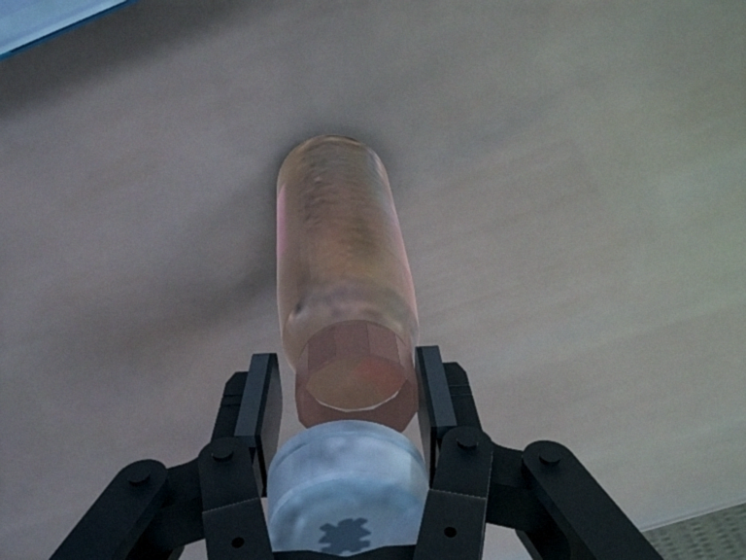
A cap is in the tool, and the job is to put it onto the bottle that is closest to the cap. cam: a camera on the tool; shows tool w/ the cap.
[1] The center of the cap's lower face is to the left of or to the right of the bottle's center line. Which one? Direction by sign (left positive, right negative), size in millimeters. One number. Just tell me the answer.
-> 4
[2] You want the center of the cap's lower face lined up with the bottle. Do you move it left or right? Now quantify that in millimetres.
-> right, 4 mm
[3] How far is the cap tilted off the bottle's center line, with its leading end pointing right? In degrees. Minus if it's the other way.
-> 0.2
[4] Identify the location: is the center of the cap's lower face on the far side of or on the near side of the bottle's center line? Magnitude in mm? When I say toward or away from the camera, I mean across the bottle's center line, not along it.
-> far side, 7 mm
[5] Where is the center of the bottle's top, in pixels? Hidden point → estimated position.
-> [357, 403]
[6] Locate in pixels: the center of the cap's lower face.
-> [347, 478]
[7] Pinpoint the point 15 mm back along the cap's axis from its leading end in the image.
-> [349, 527]
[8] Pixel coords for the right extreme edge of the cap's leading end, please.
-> [426, 474]
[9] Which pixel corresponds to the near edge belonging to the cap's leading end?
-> [344, 419]
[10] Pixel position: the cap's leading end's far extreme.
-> [350, 531]
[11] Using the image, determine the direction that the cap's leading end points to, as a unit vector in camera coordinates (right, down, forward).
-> [-0.06, -0.51, 0.86]
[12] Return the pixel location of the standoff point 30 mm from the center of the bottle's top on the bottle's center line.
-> [362, 486]
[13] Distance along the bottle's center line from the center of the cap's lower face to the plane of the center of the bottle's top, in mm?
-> 21 mm
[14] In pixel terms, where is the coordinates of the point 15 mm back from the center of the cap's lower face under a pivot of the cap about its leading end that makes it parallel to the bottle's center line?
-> [349, 527]
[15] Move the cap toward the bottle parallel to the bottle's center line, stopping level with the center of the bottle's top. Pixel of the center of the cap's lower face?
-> [345, 423]
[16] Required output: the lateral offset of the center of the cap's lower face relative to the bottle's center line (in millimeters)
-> 8 mm
